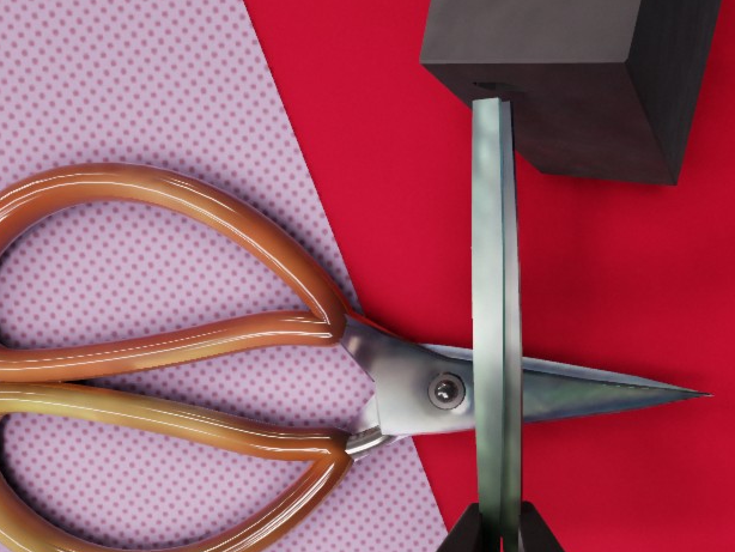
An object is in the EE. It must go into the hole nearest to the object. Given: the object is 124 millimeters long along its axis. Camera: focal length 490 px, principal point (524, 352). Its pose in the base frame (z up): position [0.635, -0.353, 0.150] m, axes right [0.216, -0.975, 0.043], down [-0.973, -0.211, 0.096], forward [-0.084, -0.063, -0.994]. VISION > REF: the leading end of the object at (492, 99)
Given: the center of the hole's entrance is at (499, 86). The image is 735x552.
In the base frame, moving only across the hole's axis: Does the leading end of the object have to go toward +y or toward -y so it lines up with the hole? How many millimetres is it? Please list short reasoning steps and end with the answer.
Move to the right ≈ 0.8 mm, along [0.00, -0.99, -0.10]
Move away from the viewer ≈ 9.0 mm, along [0.00, 0.10, -0.99]
y: 0.8 × -0.99 + 9.0 × 0.1 = 0.1 mm
=> +y, 0.1 mm

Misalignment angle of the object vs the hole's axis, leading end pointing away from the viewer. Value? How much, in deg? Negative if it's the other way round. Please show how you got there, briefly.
If it were straight, the object would be seen about 69° from end-on
It's seen about 77° from end-on
Its back end leans 77 - 69 = 8° away from the viewer, so its leading end points toward the viewer
=> -8

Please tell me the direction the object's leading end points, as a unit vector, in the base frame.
[0.96, 0.23, 0.15]

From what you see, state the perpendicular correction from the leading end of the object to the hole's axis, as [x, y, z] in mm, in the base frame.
[0.0, 0.2, -9.0]

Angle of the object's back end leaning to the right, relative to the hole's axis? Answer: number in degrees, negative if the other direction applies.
+14

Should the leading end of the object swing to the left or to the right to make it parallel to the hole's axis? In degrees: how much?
Right, 14 deg

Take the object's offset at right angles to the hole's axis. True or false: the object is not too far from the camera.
True

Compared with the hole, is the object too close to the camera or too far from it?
Too close

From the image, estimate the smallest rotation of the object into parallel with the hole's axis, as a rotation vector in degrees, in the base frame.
[0, 9, -13]

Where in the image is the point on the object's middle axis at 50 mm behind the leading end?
(497, 381)

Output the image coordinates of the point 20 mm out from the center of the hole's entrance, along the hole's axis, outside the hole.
(477, 193)

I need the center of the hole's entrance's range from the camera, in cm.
10.4 cm

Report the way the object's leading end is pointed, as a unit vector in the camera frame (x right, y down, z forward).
[-0.01, -0.97, -0.24]

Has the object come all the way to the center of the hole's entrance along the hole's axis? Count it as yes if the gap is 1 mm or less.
No

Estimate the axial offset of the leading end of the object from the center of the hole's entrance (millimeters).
6.0 mm

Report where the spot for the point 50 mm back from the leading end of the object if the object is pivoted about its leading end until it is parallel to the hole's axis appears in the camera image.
(433, 384)

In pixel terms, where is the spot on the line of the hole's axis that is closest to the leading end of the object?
(492, 119)

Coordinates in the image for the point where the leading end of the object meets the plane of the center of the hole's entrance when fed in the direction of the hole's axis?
(499, 63)
